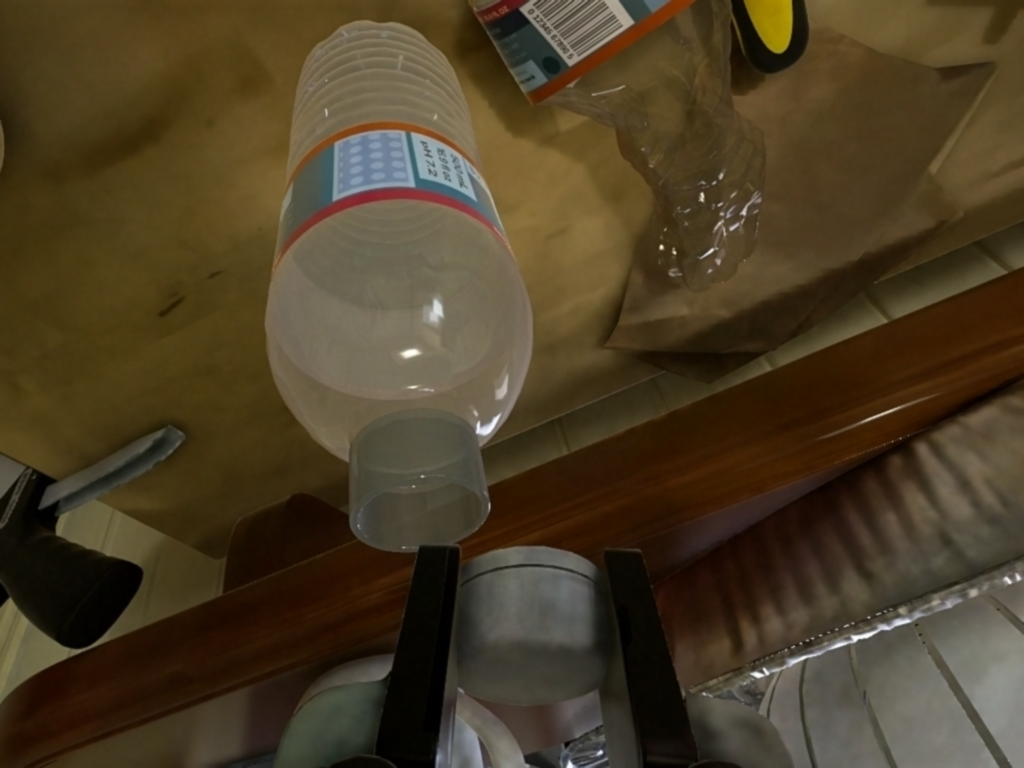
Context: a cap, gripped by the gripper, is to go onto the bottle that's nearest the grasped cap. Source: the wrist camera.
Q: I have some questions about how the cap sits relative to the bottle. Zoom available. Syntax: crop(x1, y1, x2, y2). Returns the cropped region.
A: crop(260, 248, 780, 768)
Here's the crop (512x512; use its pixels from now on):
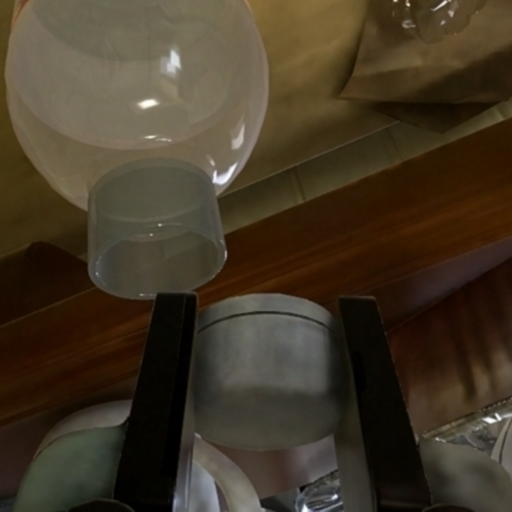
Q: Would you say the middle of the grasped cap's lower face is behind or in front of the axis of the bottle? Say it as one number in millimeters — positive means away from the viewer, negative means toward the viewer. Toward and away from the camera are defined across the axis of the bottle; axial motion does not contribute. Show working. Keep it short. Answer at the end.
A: Leading end at [263, 333], bottle at [159, 265]
Gap along the axis ≈ 15.6 mm
Pushed straight on, it lands at [247, 258]
Its miss has a component of 8.5 px away from the viewer
Scale that way ≈ 2.78 px/mm
Offset = 8.5 / 2.78 = 3.1 mm
So: +3.1
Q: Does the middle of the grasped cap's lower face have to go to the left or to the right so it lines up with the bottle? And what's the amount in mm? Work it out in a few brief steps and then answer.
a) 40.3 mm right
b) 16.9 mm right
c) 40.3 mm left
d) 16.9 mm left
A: Leading end at [263, 333], bottle at [159, 265]
Gap along the axis ≈ 15.6 mm
Pushed straight on, it lands at [247, 258]
Its miss has a component of 88.5 px to the right
Scale that way ≈ 5.23 px/mm
Offset = 88.5 / 5.23 = 16.9 mm
So: d
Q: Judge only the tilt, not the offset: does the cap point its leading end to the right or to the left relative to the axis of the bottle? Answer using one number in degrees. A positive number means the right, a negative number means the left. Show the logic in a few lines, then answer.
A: Leading end at [263, 333]
10 mm back along its center line: [265, 389]
If it were straight, that would be at [276, 390]
The difference has a component of 10.5 px to the left
At about 6.02 px/mm, that's 10.5 / 6.02 = 1.7 mm
Its tail end leans asin(1.7 / 10) = 10° that way, so its leading end points to the right
So: +10
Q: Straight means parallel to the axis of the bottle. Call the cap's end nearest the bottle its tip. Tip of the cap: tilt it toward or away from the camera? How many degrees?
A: Toward, 5°
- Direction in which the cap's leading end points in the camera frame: [-0.01, -0.67, 0.75]
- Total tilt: 11 degrees
